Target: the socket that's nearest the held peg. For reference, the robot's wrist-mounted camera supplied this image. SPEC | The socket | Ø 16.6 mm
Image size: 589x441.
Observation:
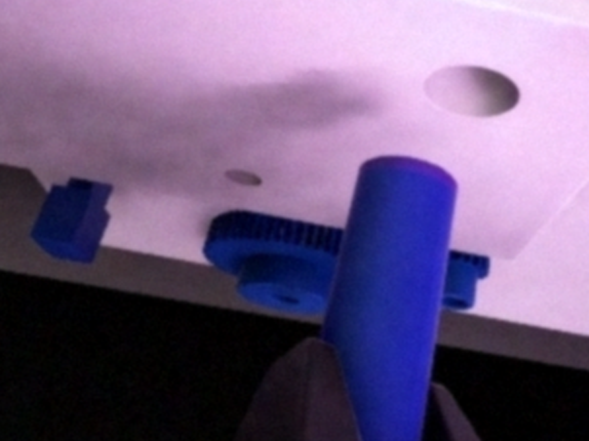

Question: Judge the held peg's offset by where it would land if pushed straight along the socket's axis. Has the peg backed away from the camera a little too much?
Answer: No
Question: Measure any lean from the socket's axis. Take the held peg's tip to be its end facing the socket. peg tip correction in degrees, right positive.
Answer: -2
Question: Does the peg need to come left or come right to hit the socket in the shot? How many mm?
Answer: Right, 8.4 mm
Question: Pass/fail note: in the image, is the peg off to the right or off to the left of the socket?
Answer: Off to the left
